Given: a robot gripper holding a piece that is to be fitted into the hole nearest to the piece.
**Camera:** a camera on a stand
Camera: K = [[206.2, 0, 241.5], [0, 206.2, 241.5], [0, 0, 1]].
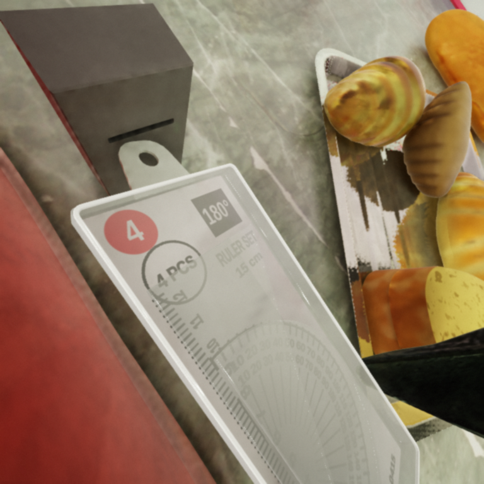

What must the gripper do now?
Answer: Twist the piece 18 degrees anticlockwise, as seen from its tail end. Move the piece 4.6 mm to the right and 0.9 mm away from the viewer. Then slide it straight in.
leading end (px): (137, 141)
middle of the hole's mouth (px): (143, 130)
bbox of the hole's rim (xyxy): [107, 117, 173, 143]
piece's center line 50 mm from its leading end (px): (207, 248)
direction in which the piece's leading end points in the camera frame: [-0.55, -0.84, -0.03]
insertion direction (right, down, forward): [-0.57, -0.82, -0.01]
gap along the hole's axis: 3.5 mm
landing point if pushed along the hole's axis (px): (132, 134)
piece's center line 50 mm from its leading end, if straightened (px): (209, 246)
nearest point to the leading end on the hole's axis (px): (148, 137)
